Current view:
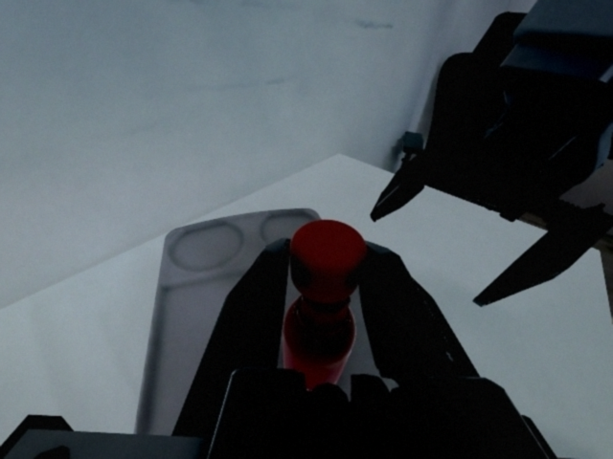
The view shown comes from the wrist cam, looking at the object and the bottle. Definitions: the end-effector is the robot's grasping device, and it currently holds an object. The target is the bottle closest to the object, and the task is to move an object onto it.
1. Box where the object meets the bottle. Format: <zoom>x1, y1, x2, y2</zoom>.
<zoom>250, 200, 400, 350</zoom>
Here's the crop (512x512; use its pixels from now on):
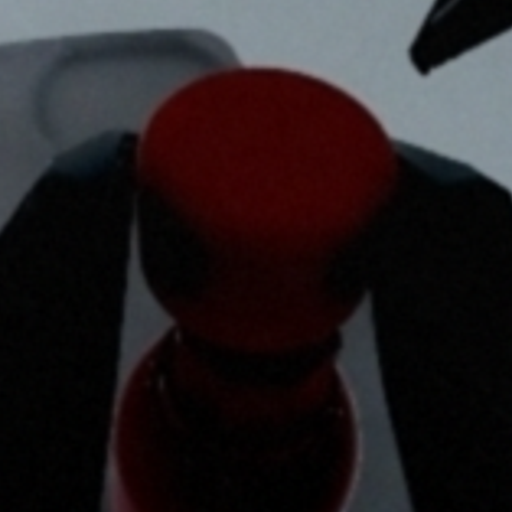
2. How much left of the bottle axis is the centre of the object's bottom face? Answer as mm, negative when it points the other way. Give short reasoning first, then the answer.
Leading end at (254, 249), bottle at (259, 310)
Gap along the axis ≈ 16.0 mm
Pushed straight on, it lands at (242, 319)
Its miss has a component of 15.8 px left
Scale that way ≈ 6.9 px/mm
Offset = 15.8 / 6.9 = 2.3 mm
=> 2.3
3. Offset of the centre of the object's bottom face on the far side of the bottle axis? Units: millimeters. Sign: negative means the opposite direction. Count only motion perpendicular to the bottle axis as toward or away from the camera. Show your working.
Leading end at (254, 249), bottle at (259, 310)
Gap along the axis ≈ 16.0 mm
Pushed straight on, it lands at (242, 319)
Its miss has a component of 12.4 px toward the camera
Scale that way ≈ 5.8 px/mm
Offset = 12.4 / 5.8 = 2.1 mm
=> -2.1
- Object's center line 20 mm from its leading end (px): (269, 141)
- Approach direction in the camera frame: [-0.06, 0.76, 0.65]
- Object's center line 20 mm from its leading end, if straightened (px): (272, 140)
